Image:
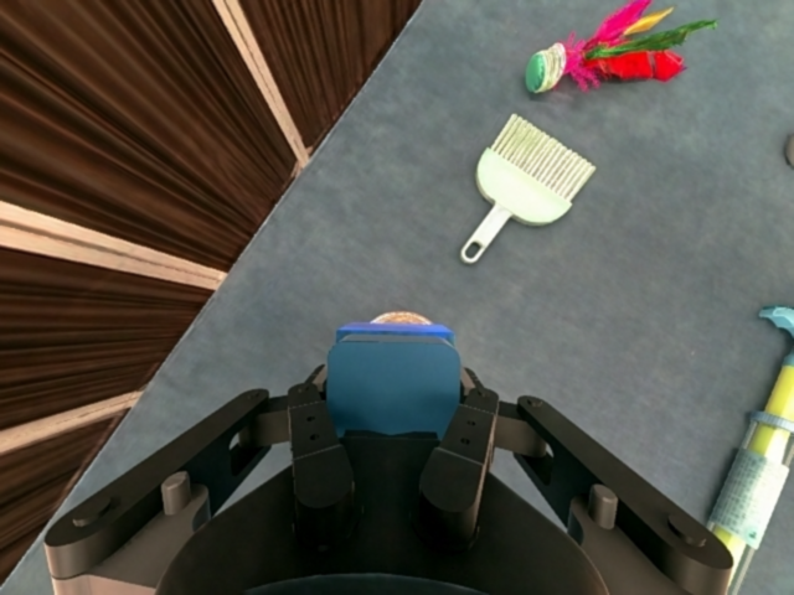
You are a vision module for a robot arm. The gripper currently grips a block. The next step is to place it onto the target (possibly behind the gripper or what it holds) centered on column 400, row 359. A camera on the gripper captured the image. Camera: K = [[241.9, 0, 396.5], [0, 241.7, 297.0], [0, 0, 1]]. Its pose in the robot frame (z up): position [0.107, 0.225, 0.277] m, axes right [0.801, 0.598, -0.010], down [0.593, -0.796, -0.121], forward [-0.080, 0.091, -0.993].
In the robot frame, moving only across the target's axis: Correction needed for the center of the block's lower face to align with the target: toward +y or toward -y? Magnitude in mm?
3.2 mm +y
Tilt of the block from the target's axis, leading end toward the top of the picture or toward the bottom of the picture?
up
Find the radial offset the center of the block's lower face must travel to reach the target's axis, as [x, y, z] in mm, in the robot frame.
[2.5, 3.2, 0.0]
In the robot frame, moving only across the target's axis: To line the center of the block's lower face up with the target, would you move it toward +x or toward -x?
+x
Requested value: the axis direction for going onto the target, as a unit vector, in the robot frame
[0.00, 0.00, -1.00]
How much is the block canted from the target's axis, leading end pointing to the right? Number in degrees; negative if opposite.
0
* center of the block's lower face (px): (395, 369)
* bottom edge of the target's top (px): (401, 411)
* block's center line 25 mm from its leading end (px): (394, 382)
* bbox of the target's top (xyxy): [352, 310, 449, 410]
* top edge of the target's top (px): (400, 310)
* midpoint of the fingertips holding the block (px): (394, 373)
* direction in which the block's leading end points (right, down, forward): [0.02, 0.00, 1.00]
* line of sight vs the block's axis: 17°
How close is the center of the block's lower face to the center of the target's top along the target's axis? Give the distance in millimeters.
Hard to tell when looking along the axis: roughly 27 to 49 mm. A look from the side would help.
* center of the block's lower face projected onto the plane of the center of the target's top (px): (396, 360)
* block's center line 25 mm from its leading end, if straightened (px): (394, 377)
